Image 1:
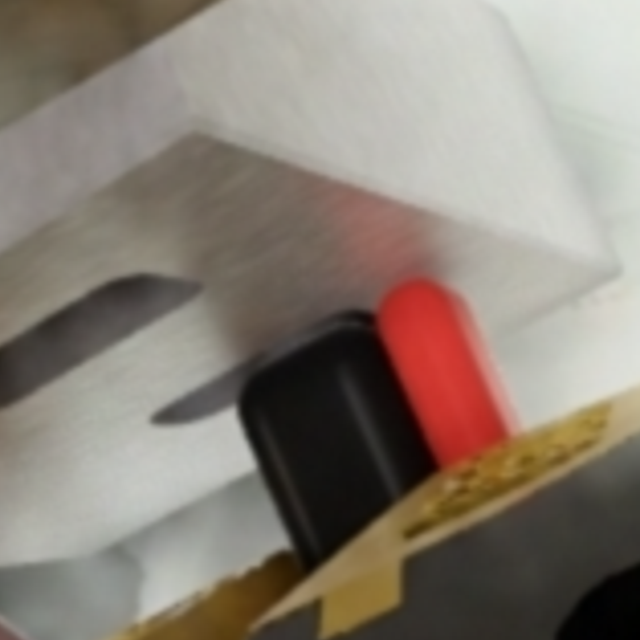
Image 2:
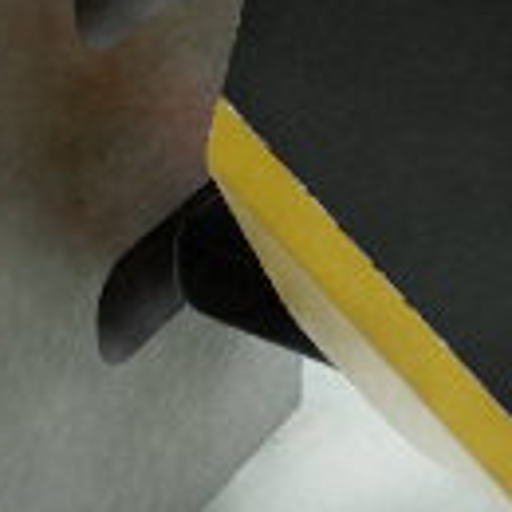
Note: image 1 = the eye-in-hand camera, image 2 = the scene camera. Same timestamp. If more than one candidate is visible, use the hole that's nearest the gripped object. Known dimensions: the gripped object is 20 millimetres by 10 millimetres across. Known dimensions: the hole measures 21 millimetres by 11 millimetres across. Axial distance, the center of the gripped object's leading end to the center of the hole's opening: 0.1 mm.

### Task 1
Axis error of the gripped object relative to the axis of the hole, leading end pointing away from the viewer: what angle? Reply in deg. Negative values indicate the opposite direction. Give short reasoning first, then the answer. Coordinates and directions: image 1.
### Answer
Leading end at [339, 327]
10 mm back along its center line: [389, 442]
If it were straight, that would be at [388, 442]
The difference has a component of 0.2 px toward the viewer
At about 2.17 px/mm, that's 0.2 / 2.17 = 0.1 mm
Its tail end leans asin(0.1 / 10) = 1° that way, so its leading end points away from the viewer
Final answer: +1

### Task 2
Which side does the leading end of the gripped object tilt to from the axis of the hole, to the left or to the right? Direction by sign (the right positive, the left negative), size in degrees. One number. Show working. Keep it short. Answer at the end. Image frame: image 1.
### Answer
Leading end at [339, 327]
10 mm back along its center line: [389, 442]
If it were straight, that would be at [388, 442]
The difference has a component of 0.5 px to the right
At about 12.83 px/mm, that's 0.5 / 12.83 = 0.0 mm
Its tail end leans asin(0.0 / 10) = 0° that way
Final answer: 0

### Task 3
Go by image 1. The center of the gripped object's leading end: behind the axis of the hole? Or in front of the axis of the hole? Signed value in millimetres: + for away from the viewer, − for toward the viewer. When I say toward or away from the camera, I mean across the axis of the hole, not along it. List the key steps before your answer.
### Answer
Image 1: leading end at [339, 327], hole at [265, 370]
Image 2: leading end at [222, 213], hole at [170, 268]
Let g be the gap along the axis, d the offset away from image 1's camera, and s the offset to the right in image 1
s ≈ 6.8 mm
In image 1 it looks -0.9 mm out along the axis: 0.97 g + 0.24 d - 0.01 s = -0.9
In image 2 it looks -6.1 mm across the axis (down is positive): 0.94 d - 0.35 s = -6.1
Solving: g = 0.1 mm, d = -4.0 mm
Final answer: -4.0

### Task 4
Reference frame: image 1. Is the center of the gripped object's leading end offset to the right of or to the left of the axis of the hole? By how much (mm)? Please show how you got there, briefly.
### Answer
Leading end at [339, 327], hole at [265, 370]
Gap along the axis ≈ 0.1 mm
Pushed straight in, it lands at [338, 326]
Its miss has a component of 84.9 px to the right
Scale that way ≈ 12.49 px/mm
Offset = 84.9 / 12.49 = 6.8 mm
Final answer: 6.8 mm right

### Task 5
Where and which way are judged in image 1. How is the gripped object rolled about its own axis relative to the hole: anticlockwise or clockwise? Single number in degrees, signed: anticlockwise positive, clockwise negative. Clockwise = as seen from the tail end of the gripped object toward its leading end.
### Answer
-4

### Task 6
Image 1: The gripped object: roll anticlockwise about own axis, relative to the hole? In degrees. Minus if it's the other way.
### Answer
-4

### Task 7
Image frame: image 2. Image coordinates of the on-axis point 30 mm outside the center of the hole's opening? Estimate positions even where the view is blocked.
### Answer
[483, 401]

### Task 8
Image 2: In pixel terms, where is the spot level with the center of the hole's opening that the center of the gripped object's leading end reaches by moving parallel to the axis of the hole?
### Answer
[220, 212]
